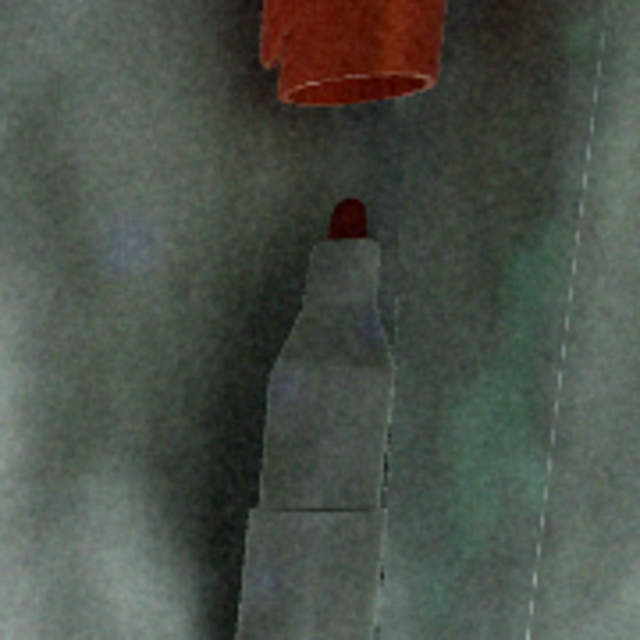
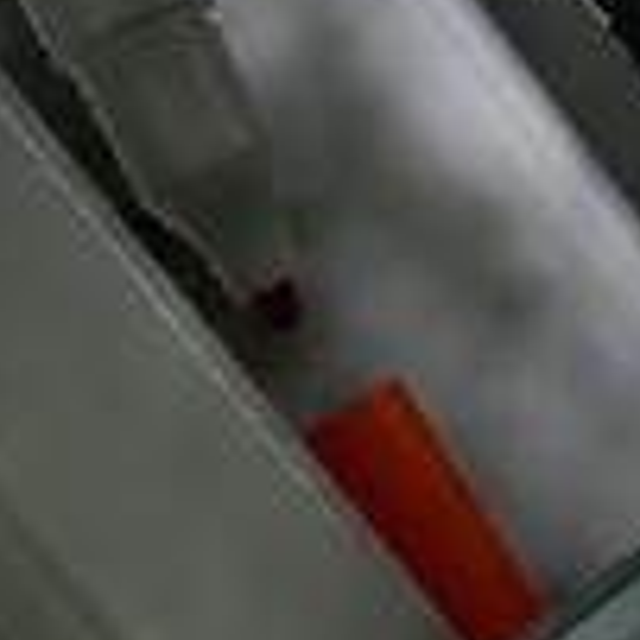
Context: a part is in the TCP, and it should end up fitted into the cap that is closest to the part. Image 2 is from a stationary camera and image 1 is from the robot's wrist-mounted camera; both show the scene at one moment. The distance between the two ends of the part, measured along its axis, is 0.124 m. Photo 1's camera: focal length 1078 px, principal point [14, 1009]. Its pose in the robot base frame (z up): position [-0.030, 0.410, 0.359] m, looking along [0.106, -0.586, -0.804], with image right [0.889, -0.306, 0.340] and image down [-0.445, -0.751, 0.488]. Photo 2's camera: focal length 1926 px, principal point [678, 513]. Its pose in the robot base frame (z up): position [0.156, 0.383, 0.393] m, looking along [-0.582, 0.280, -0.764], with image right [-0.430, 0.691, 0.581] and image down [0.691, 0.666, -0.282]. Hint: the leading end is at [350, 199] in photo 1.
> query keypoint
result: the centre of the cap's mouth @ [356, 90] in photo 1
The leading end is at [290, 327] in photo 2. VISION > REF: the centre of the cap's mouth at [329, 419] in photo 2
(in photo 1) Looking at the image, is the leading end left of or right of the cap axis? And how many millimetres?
0 mm
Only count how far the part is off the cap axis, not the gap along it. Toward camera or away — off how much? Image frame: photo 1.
2 mm toward the camera.
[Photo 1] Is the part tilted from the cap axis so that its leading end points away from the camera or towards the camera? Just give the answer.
away
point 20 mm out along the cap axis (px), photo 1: [335, 318]
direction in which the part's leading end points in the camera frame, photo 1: [-0.01, -0.90, -0.44]
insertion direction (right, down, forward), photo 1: [-0.04, -0.85, -0.52]
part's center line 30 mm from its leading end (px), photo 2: [140, 37]
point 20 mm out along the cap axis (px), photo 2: [212, 242]
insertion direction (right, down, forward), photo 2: [0.53, 0.84, 0.11]
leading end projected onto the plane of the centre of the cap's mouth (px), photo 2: [344, 409]
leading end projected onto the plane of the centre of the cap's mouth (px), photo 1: [361, 86]
